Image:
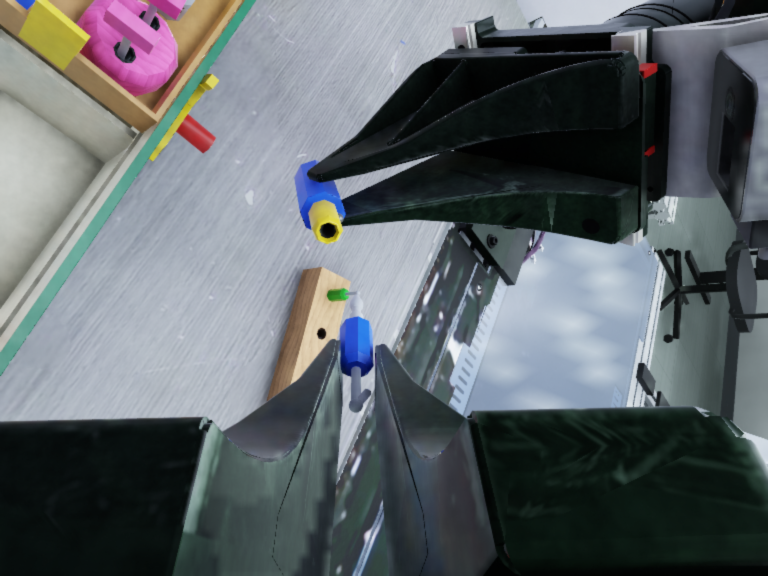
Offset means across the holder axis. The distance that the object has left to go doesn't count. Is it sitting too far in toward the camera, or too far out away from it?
Too far out away from it

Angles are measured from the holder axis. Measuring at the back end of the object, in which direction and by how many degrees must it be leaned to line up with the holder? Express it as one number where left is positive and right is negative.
-8°

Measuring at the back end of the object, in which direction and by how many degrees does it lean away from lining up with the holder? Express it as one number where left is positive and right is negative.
+8°

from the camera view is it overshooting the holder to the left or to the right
to the right

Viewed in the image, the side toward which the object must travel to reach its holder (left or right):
Left
